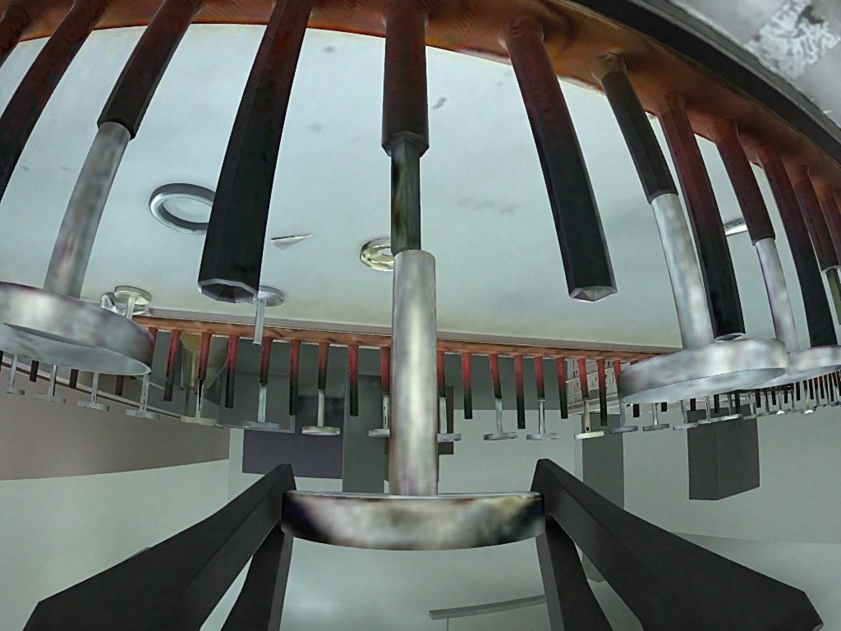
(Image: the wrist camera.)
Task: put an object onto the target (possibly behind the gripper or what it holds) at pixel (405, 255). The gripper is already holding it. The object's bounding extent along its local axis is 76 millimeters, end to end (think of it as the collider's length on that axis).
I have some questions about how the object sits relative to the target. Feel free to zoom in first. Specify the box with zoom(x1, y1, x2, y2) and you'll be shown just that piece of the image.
zoom(350, 220, 480, 350)
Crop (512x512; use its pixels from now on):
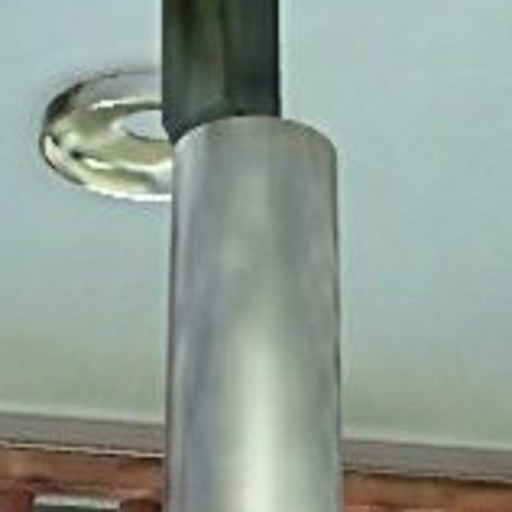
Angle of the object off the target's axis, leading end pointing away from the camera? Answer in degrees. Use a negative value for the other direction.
5
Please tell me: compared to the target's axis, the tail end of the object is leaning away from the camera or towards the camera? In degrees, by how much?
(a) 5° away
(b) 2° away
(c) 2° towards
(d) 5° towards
d
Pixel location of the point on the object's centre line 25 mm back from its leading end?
(252, 473)
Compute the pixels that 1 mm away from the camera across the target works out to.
5.8
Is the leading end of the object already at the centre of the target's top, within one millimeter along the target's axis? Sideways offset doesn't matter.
yes
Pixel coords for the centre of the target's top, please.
(220, 137)
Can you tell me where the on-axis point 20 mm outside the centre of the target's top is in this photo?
(214, 394)
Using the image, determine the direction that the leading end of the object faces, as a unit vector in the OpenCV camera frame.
[0.00, -0.92, 0.38]
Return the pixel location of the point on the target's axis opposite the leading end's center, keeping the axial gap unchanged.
(220, 148)
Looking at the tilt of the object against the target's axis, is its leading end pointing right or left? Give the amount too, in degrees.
0°
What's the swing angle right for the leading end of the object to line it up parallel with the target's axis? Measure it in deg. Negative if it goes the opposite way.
0
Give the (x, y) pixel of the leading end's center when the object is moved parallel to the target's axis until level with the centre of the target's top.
(255, 147)
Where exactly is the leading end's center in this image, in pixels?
(254, 158)
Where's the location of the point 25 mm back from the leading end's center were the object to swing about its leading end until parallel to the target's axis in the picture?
(250, 482)
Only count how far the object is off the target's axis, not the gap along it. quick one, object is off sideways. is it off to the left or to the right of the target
to the right
